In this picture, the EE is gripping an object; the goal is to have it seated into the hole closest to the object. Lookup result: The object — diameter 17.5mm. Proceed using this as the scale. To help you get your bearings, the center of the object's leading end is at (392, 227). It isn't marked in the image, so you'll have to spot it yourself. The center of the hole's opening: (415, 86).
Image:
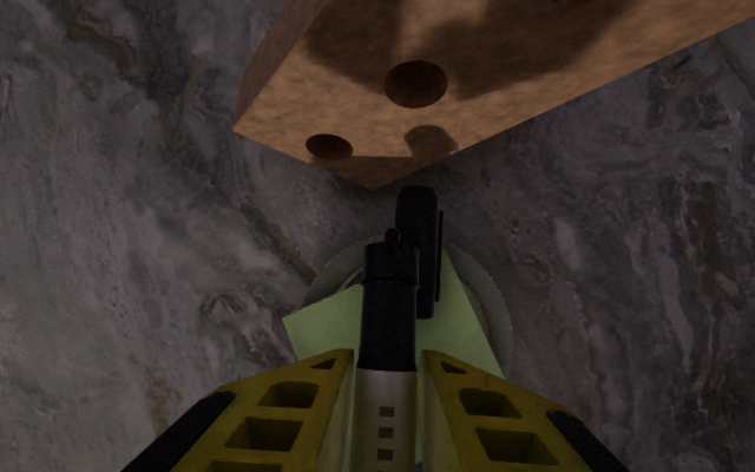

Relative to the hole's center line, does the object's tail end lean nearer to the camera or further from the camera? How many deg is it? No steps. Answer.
1° nearer
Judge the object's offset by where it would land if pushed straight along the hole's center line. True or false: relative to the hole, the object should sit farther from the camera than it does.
False
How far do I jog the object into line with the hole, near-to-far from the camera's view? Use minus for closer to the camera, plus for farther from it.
-7 mm
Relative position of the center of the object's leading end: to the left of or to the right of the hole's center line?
Left
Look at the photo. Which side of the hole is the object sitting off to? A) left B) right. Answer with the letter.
A
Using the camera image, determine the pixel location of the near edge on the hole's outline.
(417, 60)
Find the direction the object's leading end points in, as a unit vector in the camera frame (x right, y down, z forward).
[0.05, -0.95, 0.31]
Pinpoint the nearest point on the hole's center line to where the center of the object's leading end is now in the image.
(412, 219)
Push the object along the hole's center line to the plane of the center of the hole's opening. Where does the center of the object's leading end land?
(397, 102)
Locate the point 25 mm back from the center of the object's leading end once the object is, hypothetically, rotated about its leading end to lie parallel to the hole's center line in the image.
(388, 310)
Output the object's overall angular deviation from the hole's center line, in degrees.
1
